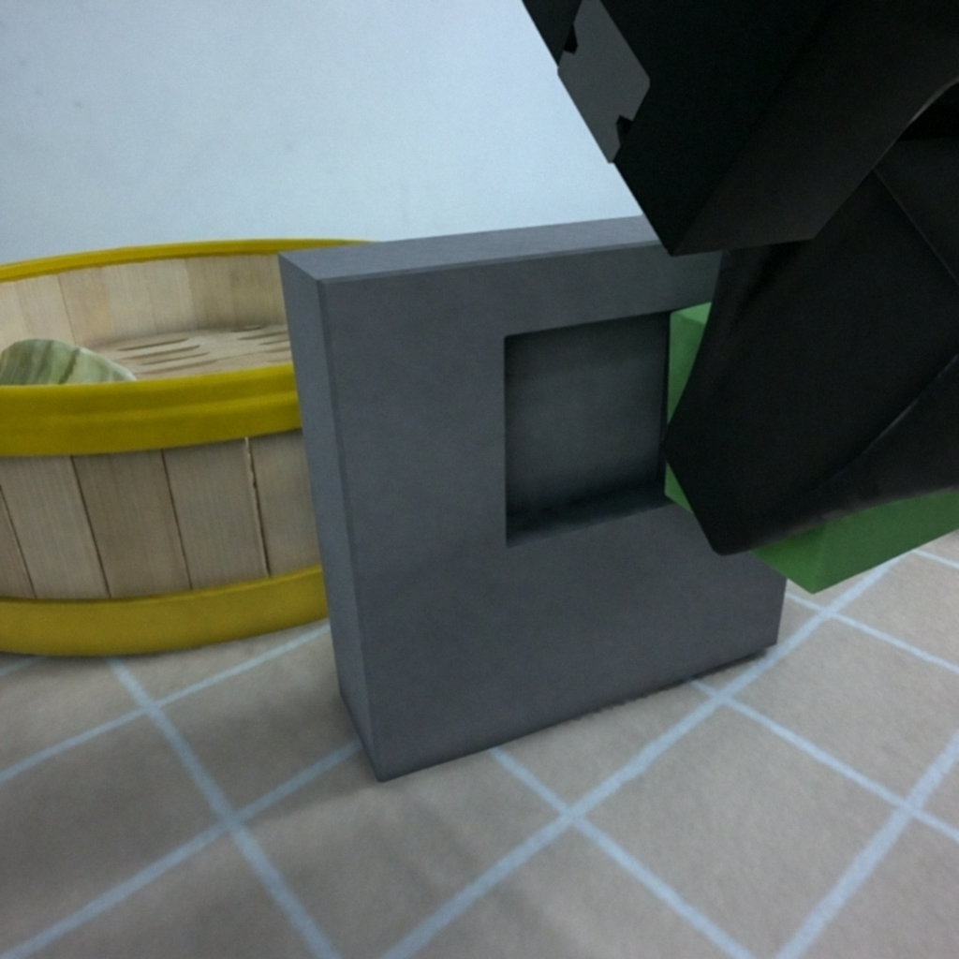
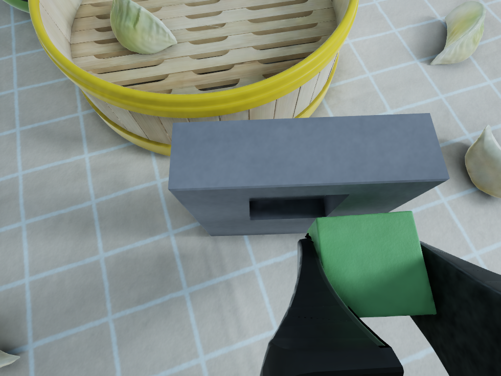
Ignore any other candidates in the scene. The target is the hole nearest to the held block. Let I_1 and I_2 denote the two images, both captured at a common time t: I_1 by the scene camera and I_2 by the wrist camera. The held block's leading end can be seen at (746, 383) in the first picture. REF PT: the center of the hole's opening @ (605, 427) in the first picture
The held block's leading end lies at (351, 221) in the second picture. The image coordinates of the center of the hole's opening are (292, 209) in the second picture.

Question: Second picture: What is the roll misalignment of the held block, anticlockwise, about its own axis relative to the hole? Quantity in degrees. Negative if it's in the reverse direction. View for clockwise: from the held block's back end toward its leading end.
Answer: 5

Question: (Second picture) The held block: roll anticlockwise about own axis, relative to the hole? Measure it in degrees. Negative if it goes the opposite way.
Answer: 5

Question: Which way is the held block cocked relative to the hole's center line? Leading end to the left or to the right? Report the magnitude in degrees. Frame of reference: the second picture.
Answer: 0 deg

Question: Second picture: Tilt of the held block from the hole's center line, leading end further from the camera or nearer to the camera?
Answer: Nearer

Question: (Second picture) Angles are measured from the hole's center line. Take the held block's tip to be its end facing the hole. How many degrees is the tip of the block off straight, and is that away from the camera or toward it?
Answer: 2°, toward the camera

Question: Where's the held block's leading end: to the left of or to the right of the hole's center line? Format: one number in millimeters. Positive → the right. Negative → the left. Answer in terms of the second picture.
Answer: 24.3

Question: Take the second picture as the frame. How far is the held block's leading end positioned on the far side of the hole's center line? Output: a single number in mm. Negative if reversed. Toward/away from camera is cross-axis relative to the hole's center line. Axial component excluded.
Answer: -0.5
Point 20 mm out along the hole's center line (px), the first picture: (675, 469)
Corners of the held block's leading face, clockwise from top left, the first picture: (666, 312), (832, 267), (811, 440), (663, 495)
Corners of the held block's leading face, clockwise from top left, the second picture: (314, 217), (413, 210), (380, 225), (306, 230)
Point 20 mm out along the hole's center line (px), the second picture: (296, 254)
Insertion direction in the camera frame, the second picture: [-0.03, -0.94, 0.34]
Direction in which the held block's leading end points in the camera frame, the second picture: [-0.05, -0.95, 0.30]
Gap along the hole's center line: 8.2 mm
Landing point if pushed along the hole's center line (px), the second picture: (348, 203)
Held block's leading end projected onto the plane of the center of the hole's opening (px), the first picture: (715, 370)

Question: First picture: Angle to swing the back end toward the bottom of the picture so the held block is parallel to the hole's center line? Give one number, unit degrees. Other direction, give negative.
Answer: -1

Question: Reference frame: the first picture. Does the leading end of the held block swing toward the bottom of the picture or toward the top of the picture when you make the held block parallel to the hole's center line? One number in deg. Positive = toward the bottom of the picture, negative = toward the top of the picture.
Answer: 1
